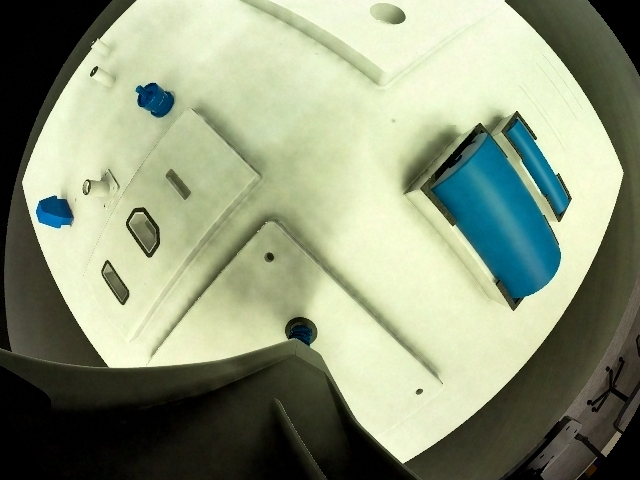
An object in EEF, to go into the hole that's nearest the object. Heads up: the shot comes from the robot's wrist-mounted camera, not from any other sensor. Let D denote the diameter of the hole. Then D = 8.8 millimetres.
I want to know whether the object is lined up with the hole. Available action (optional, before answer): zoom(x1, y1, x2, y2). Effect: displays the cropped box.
zoom(260, 290, 360, 390)
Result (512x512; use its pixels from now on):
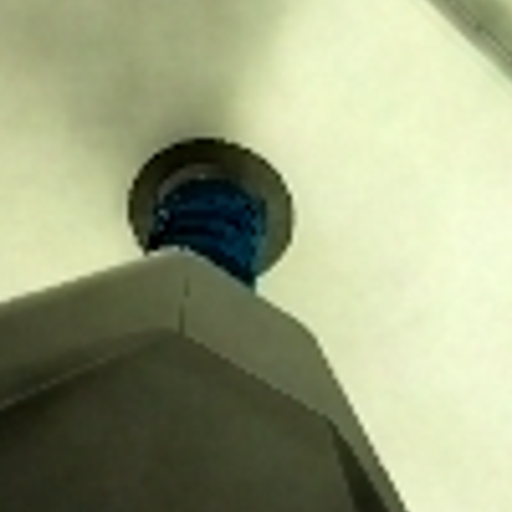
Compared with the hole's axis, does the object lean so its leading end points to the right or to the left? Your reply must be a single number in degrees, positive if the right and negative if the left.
-1
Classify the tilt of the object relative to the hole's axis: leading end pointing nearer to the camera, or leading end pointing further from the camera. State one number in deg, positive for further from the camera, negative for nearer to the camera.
-3
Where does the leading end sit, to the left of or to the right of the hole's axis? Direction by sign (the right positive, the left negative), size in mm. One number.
0
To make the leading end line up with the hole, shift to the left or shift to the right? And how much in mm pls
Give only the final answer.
0 mm
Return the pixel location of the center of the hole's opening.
(210, 215)
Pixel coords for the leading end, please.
(209, 222)
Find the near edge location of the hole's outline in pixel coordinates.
(224, 165)
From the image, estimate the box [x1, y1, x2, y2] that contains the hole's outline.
[153, 163, 268, 264]
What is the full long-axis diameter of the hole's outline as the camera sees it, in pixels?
116 px
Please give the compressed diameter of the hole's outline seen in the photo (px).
101 px
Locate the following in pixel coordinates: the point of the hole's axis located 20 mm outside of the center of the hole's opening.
(175, 346)
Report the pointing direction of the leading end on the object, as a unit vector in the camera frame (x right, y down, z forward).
[0.04, -0.13, 0.99]
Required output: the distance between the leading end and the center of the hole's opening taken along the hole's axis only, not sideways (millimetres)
1 mm
